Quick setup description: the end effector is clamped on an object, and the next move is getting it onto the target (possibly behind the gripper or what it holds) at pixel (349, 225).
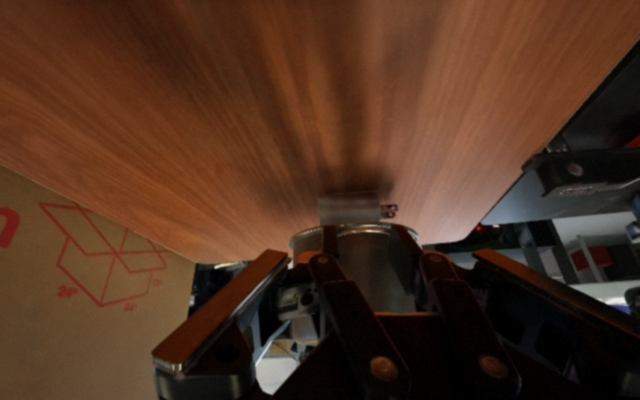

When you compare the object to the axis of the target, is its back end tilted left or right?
Left

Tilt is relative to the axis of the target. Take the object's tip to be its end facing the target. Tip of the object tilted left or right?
Right

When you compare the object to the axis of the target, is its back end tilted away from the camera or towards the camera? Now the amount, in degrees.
4° away

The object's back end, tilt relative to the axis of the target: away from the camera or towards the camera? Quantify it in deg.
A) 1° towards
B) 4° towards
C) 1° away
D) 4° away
D

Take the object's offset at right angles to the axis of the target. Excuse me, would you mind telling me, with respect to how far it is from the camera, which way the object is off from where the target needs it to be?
Too near the camera

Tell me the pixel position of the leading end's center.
(352, 241)

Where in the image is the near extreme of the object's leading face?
(349, 220)

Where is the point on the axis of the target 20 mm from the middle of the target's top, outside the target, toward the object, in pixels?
(352, 249)

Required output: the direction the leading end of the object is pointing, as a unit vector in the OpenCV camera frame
[-0.03, -0.92, 0.39]

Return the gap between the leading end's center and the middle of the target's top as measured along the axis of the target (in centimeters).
1.53

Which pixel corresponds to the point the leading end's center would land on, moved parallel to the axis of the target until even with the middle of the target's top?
(350, 222)

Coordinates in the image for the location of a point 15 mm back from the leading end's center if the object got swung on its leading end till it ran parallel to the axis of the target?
(354, 260)
